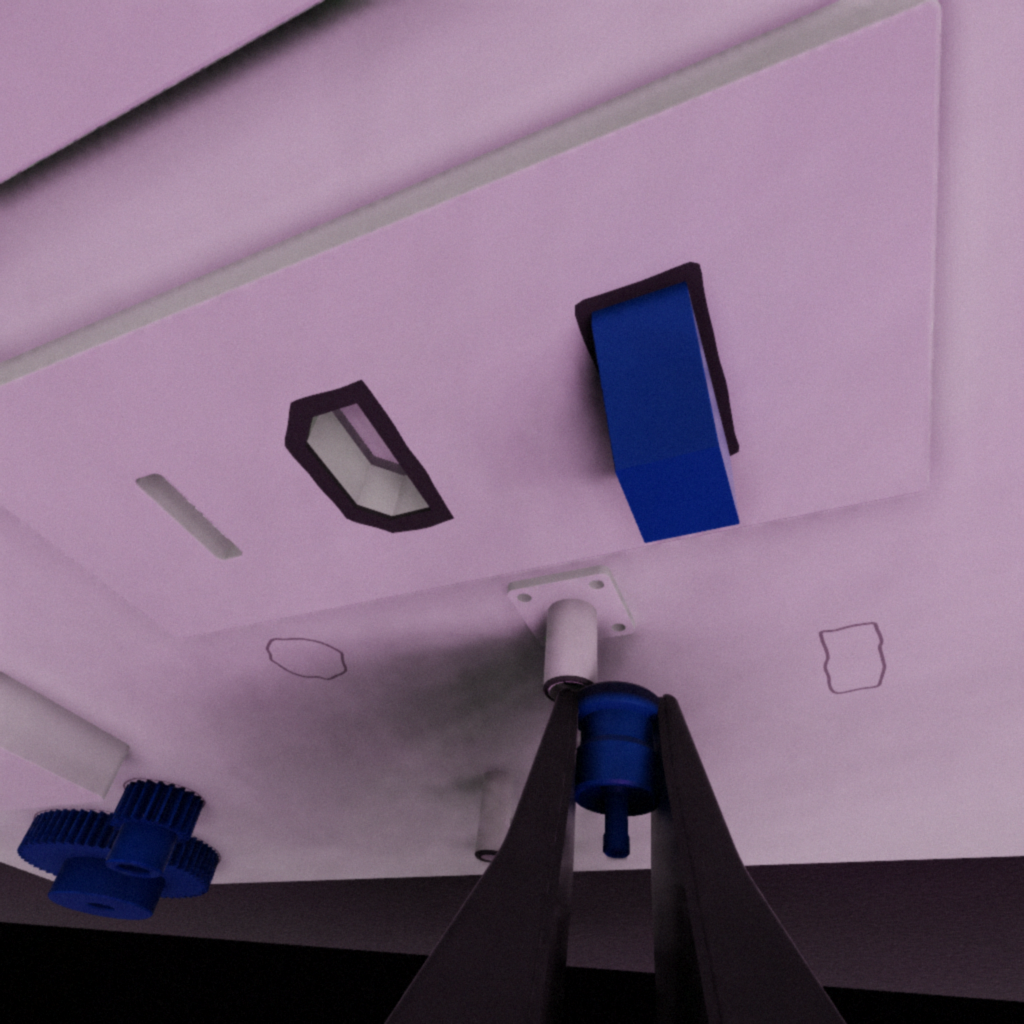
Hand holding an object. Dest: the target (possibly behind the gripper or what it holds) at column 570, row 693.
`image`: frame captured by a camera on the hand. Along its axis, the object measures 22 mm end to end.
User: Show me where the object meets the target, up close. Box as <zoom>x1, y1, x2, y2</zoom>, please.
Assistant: <zoom>450, 650, 730, 930</zoom>
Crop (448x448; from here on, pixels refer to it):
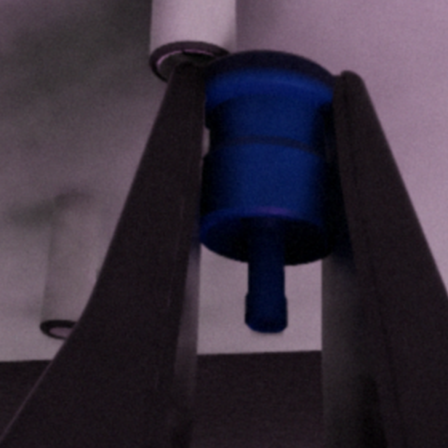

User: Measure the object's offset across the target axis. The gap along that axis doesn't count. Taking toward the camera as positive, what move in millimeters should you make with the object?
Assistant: 2 mm

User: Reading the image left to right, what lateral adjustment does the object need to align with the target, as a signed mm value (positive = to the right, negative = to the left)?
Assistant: -7 mm

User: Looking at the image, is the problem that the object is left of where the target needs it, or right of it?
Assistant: It's right of it.

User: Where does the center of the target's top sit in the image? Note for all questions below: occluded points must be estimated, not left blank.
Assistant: [192, 68]

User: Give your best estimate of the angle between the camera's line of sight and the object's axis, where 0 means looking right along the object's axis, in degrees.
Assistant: 62 degrees

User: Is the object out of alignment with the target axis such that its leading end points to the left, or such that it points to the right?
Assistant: Right

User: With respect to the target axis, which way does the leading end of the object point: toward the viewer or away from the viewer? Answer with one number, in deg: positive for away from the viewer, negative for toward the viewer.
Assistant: 0

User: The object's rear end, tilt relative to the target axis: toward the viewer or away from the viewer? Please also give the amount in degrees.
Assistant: 0 degrees

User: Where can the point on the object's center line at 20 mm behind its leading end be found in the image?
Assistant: [266, 306]

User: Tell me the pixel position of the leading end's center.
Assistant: [266, 84]

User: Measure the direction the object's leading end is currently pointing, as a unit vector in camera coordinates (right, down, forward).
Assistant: [0.11, -0.72, 0.68]

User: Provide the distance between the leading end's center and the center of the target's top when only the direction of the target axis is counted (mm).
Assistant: 1 mm

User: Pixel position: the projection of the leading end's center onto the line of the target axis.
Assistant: [192, 73]

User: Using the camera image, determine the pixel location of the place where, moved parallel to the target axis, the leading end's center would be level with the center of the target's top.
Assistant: [266, 79]
